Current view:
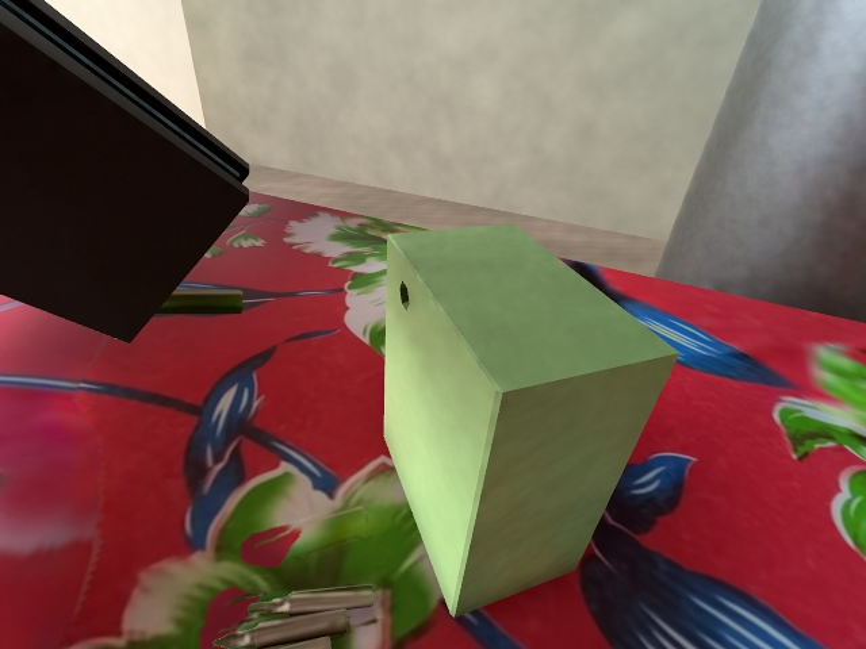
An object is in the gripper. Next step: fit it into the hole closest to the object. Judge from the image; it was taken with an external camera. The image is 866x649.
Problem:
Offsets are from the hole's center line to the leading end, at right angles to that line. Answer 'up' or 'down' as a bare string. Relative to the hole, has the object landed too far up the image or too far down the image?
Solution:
up
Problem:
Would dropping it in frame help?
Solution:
Yes
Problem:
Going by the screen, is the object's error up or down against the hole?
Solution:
The error is up on the screen.
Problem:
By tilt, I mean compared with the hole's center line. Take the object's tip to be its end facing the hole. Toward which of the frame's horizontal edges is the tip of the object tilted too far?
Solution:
Toward the bottom edge
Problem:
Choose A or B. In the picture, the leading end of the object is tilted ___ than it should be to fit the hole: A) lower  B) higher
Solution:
A
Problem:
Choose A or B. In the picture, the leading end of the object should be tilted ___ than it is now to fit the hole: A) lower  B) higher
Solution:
B
